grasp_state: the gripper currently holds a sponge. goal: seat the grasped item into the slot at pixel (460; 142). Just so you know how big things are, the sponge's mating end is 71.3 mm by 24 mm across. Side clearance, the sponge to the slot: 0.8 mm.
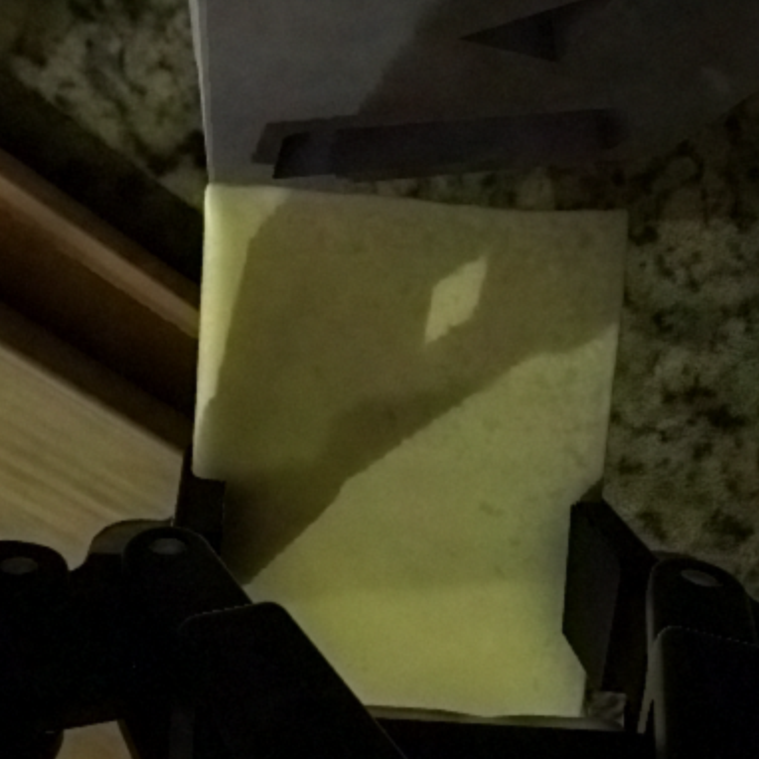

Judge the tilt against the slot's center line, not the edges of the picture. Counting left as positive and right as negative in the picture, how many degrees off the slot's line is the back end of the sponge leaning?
12°
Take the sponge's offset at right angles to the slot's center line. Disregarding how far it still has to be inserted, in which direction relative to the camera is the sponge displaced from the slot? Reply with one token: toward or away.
toward
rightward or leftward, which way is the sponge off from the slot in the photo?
leftward
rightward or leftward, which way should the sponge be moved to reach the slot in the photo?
rightward
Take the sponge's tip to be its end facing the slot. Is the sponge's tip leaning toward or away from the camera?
It's leaning toward the camera.
